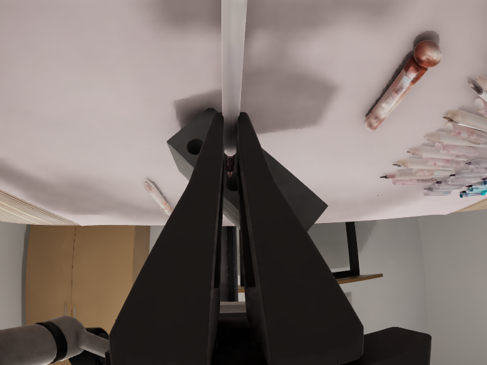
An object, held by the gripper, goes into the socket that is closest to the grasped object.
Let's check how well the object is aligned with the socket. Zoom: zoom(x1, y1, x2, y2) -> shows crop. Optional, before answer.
zoom(180, 130, 280, 230)
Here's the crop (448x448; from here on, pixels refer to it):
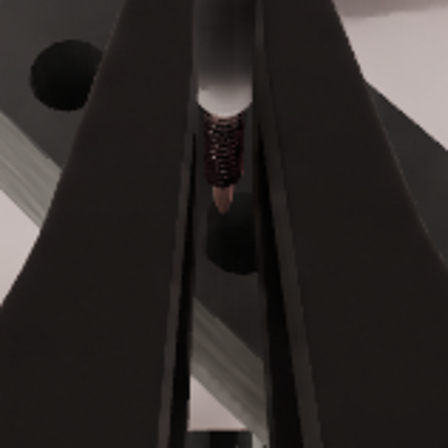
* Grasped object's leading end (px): [223, 210]
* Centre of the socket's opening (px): [242, 233]
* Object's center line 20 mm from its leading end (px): [224, 107]
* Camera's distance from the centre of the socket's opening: 13.4 cm
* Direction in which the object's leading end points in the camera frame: [-0.05, 0.46, 0.88]
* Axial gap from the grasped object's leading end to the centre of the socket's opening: 12 mm
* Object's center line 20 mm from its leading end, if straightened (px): [225, 129]
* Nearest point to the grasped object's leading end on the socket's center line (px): [246, 193]
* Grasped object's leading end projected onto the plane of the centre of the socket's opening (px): [221, 248]

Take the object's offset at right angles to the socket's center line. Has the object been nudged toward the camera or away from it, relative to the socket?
Toward it

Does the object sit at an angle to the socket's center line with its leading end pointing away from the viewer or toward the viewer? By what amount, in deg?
7° toward

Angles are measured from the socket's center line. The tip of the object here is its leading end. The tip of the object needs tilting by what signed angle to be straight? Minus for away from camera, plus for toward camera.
-7°

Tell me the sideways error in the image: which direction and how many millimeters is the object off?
Left, 2 mm
